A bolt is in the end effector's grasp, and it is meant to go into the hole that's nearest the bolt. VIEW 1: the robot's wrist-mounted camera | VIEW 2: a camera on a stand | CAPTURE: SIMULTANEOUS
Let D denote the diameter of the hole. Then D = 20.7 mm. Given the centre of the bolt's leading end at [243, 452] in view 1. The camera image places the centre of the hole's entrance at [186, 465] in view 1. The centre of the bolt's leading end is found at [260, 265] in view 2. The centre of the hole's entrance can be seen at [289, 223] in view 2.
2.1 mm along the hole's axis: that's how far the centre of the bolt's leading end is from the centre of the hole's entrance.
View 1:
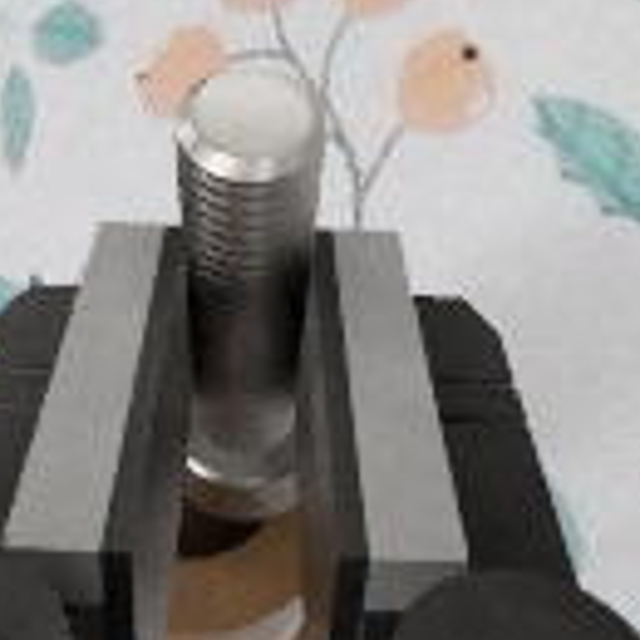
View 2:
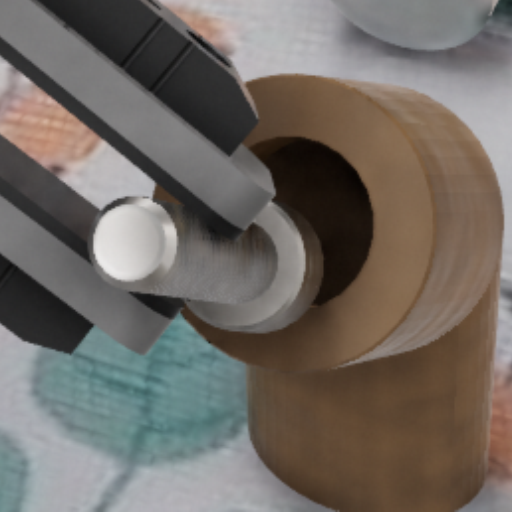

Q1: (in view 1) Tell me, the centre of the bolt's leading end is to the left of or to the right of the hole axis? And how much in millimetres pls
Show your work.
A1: Leading end at [243, 452], hole at [186, 465]
Gap along the axis ≈ 2.1 mm
Pushed straight in, it lands at [241, 461]
Its miss has a component of 53.5 px to the right
Scale that way ≈ 9.55 px/mm
Offset = 53.5 / 9.55 = 5.6 mm
Answer: 5.6 mm right
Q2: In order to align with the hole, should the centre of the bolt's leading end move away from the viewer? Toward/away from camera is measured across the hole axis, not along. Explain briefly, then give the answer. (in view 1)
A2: View 1: leading end at [243, 452], hole at [186, 465]
View 2: leading end at [260, 265], hole at [289, 223]
Let g be the gap along the axis, d the offset away from view 1's camera, and s the offset to the right in view 1
s ≈ 5.6 mm
In view 1 it looks 2.1 mm out along the axis: 0.43 g + 0.9 d - 0.05 s = 2.1
In view 2 it looks 3.7 mm out along the axis: 0.3 g - 0.62 d + 0.73 s = 3.7
Solving: g = 2.1 mm, d = 1.6 mm
Answer: no
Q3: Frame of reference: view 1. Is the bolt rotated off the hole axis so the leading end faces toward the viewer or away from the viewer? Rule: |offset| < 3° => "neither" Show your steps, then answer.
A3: If it were straight, the bolt would be seen about 27° from end-on
It's seen about 26° from end-on
Its rear end leans 27 - 26 = 1° toward the viewer, so its leading end points away from the viewer
Answer: neither
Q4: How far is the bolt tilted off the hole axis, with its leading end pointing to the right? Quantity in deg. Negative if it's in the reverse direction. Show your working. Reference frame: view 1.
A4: Leading end at [243, 452]
30 mm back along its center line: [247, 288]
If it were straight, that would be at [281, 285]
The difference has a component of 33.8 px to the left
At about 12.66 px/mm, that's 33.8 / 12.66 = 2.7 mm
Its rear end leans asin(2.7 / 30) = 5° that way, so its leading end points to the right
Answer: +5
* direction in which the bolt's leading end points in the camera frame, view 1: [-0.01, 0.48, 0.88]
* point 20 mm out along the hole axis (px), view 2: [235, 226]
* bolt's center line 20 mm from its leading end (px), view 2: [212, 257]
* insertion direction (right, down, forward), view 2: [0.40, 0.05, 0.92]
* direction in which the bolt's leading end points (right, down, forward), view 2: [0.35, 0.13, 0.93]
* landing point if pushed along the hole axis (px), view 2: [266, 265]
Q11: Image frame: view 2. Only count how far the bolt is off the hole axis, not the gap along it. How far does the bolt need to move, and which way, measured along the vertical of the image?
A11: 4.8 mm toward the top
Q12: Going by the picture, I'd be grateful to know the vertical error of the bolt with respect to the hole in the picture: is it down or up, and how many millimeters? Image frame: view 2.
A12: Down, 4.8 mm
